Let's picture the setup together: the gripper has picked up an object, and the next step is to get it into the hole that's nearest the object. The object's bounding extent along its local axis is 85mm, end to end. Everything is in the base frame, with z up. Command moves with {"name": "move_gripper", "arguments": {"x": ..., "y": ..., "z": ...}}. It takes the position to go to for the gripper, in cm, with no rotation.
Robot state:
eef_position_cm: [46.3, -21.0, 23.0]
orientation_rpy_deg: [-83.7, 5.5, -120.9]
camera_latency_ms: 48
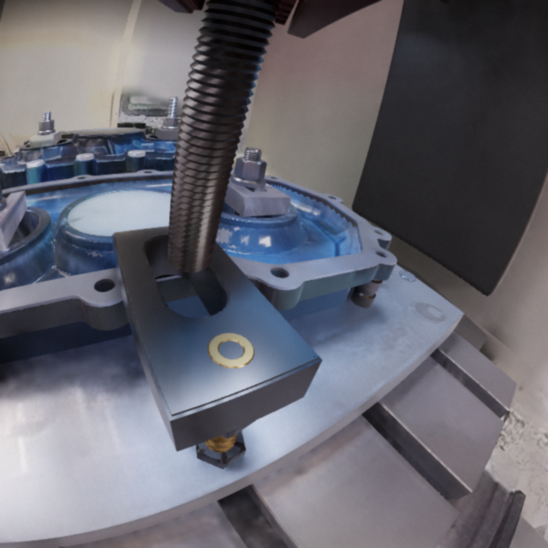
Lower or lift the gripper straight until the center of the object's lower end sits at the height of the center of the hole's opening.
{"name": "move_gripper", "arguments": {"x": 46.3, "y": -21.0, "z": 22.6}}
